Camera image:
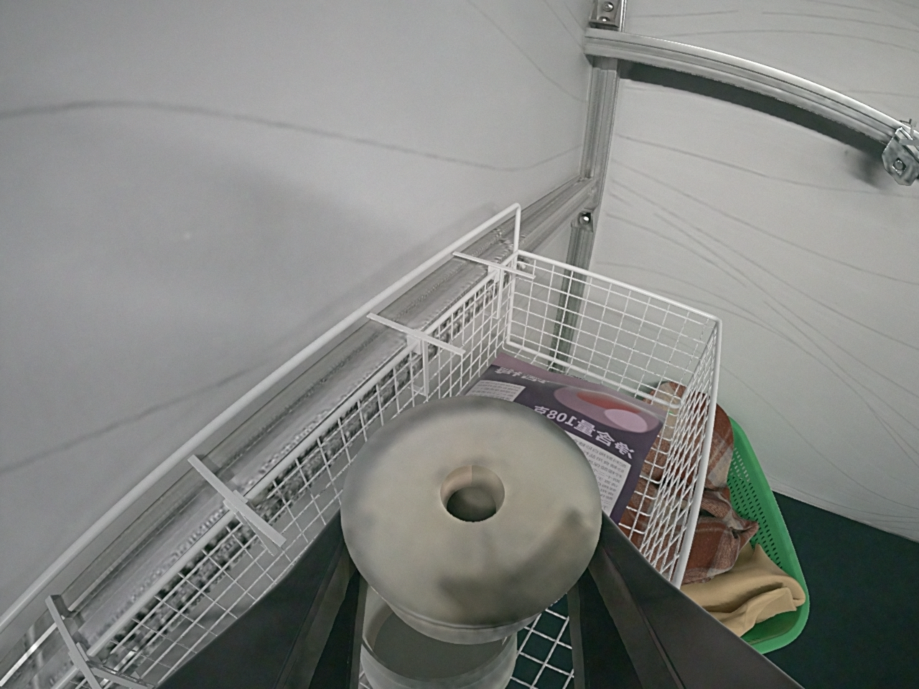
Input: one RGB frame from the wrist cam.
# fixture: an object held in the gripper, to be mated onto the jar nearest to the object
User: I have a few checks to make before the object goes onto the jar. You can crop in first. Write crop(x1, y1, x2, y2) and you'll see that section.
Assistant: crop(180, 269, 600, 689)
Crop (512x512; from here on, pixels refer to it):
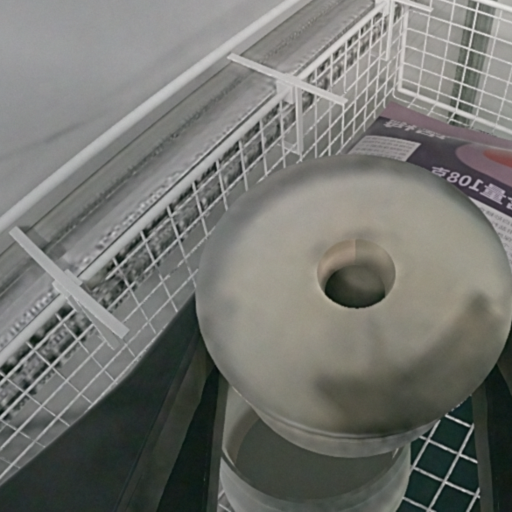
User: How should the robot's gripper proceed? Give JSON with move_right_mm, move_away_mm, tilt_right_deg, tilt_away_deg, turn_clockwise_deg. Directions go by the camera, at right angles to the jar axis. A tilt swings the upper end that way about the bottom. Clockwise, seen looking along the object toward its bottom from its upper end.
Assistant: {"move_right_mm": -9.2, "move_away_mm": -10.4, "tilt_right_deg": 1, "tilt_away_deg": 6, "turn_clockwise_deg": 0}
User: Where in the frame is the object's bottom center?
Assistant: [351, 343]
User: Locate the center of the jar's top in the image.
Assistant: [309, 406]
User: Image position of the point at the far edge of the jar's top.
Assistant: [310, 317]
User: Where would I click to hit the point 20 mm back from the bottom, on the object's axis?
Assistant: [353, 310]
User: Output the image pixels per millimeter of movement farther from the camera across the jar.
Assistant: 4.1
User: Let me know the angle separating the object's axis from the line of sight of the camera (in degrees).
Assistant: 18
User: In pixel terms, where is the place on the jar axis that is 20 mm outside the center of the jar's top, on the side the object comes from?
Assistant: [305, 376]
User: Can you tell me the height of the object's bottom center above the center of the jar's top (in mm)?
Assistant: 12.7
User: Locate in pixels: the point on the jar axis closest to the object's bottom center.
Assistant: [307, 388]
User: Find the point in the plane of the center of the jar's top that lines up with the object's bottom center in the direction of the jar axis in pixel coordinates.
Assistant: [349, 364]
